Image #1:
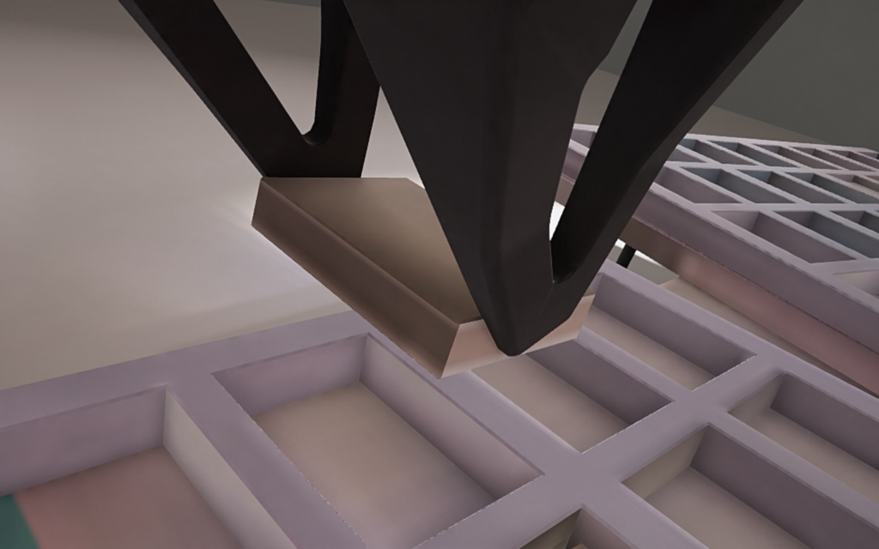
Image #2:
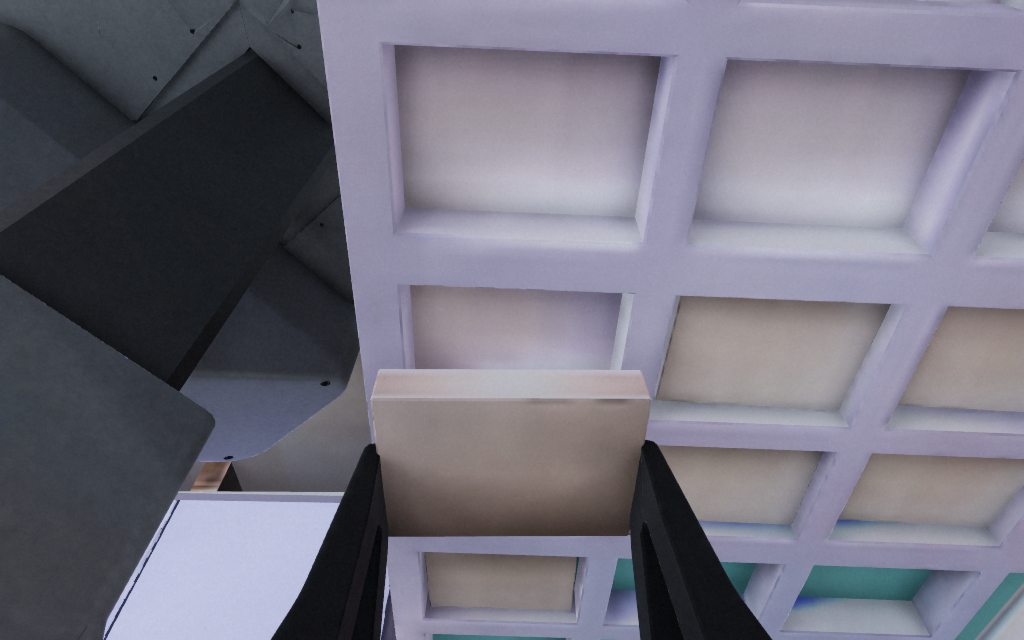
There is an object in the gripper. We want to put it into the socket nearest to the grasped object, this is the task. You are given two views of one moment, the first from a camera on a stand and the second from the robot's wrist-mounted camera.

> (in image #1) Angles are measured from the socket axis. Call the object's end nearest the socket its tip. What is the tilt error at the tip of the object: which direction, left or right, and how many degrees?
Left, 4.5°
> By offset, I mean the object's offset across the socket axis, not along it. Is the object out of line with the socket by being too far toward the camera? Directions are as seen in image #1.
No
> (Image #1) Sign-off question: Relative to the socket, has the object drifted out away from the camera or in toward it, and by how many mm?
Out away from the camera, 2.1 mm
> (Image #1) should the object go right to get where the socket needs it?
no
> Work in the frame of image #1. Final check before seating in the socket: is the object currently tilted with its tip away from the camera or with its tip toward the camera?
It is tilted with its tip 1.7° toward the camera.
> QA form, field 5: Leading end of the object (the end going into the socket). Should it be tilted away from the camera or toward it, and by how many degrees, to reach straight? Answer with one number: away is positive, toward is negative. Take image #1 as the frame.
1.7°
